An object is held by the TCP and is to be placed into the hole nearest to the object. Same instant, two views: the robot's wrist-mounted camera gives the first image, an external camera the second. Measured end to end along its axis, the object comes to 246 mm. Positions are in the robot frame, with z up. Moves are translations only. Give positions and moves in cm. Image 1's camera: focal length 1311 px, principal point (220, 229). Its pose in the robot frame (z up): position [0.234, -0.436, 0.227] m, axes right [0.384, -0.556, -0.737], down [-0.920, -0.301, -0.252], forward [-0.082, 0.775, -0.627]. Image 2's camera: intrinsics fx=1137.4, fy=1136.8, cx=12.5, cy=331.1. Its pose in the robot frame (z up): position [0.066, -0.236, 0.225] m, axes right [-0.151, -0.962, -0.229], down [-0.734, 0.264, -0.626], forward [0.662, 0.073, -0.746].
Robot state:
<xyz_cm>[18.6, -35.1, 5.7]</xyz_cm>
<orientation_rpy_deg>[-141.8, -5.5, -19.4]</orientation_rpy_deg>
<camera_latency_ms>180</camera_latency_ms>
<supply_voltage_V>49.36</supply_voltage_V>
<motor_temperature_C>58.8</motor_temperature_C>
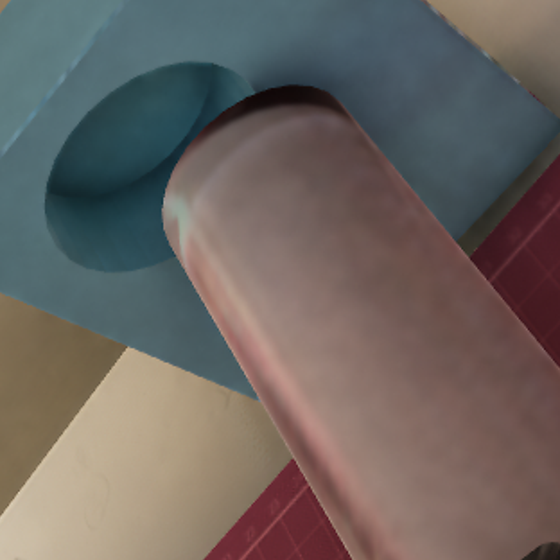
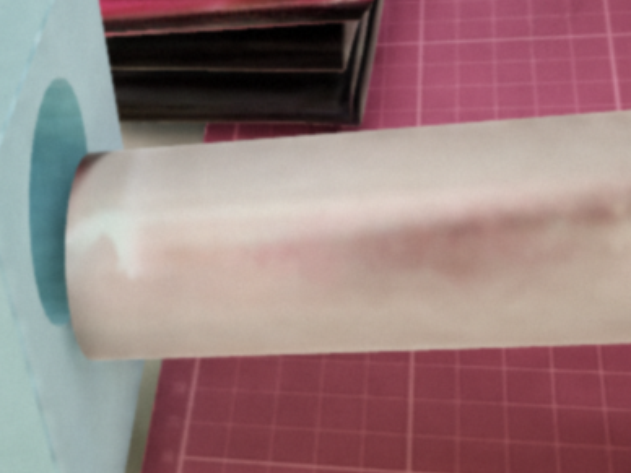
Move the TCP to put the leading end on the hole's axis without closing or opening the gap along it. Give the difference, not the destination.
[-0.6, 0.2, 2.1]

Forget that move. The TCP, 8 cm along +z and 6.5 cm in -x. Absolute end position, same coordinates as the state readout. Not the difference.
[12.1, -35.1, 13.7]
